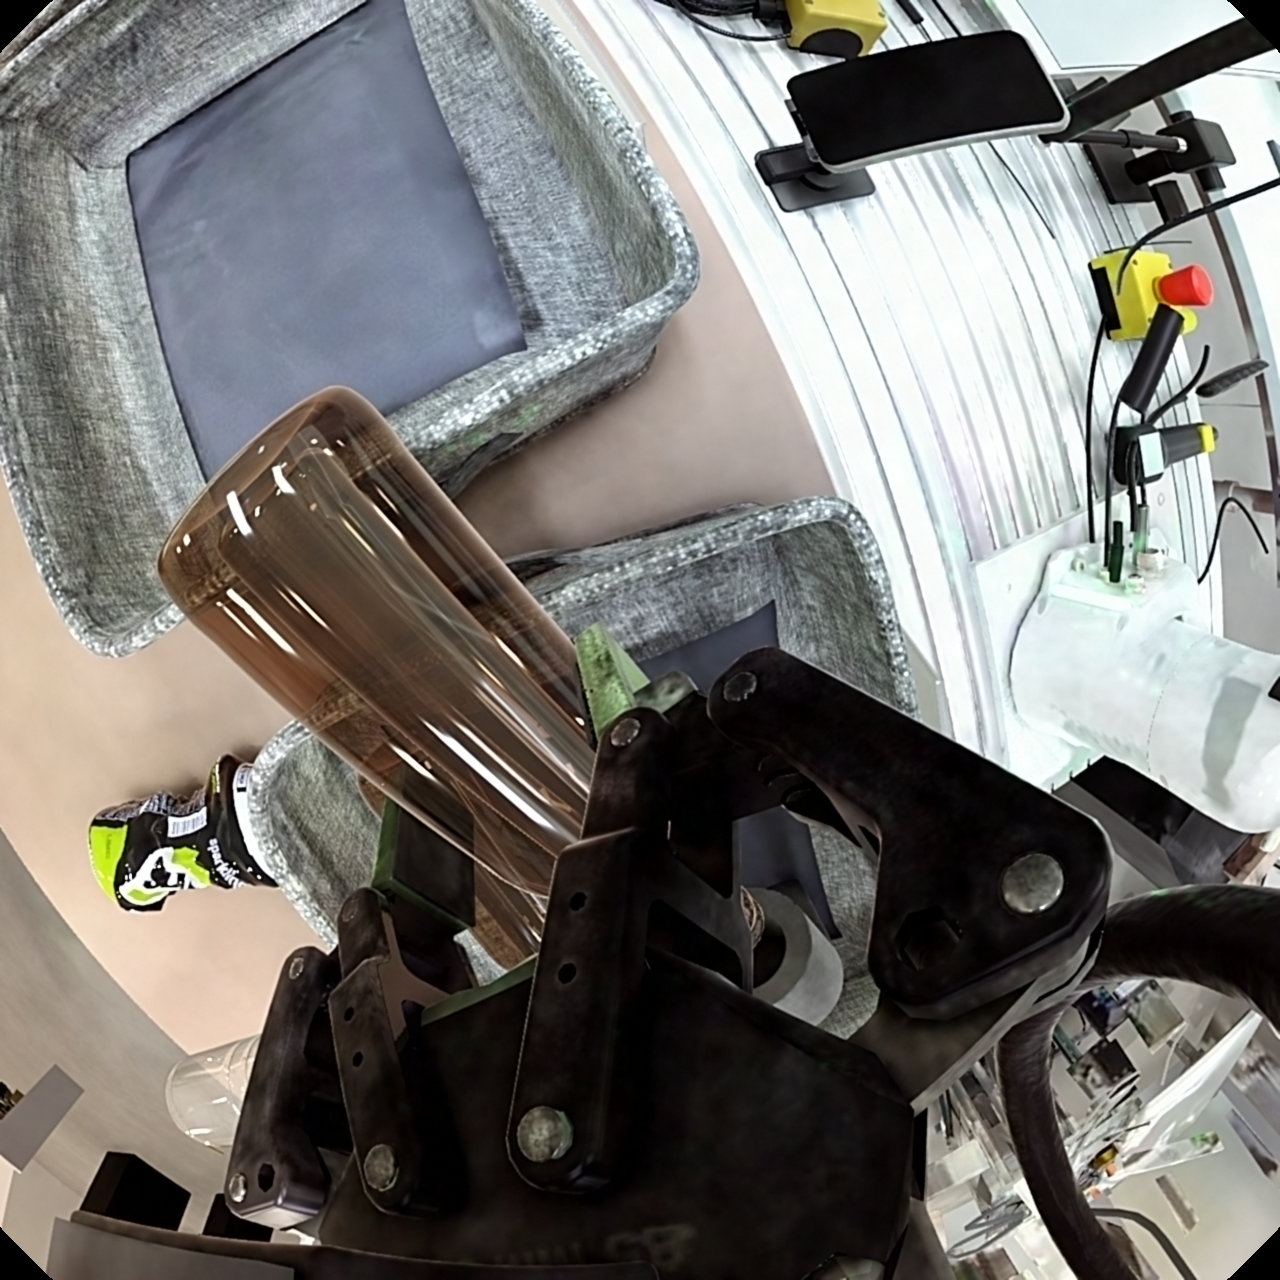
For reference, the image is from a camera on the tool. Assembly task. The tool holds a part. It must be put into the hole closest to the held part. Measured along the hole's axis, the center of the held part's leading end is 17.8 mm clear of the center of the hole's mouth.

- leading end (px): (732, 929)
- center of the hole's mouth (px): (743, 949)
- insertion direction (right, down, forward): [0.48, 0.66, 0.57]
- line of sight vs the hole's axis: 26 deg
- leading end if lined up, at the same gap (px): (726, 936)
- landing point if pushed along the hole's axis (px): (749, 943)
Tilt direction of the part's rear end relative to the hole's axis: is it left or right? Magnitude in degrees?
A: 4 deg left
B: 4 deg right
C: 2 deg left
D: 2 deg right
A
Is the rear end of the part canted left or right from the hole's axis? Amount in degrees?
4 deg left
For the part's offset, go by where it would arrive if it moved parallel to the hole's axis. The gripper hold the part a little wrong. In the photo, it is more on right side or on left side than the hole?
Right side
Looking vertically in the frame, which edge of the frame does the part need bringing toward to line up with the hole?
The bottom edge
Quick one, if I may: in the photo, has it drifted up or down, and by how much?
Up, 2.3 mm
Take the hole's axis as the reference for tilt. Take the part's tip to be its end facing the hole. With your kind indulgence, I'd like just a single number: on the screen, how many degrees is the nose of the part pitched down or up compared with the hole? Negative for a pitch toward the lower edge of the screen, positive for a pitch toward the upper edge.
-3°
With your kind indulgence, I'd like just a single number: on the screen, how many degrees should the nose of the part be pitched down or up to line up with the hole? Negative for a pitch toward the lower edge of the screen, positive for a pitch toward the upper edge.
+3°
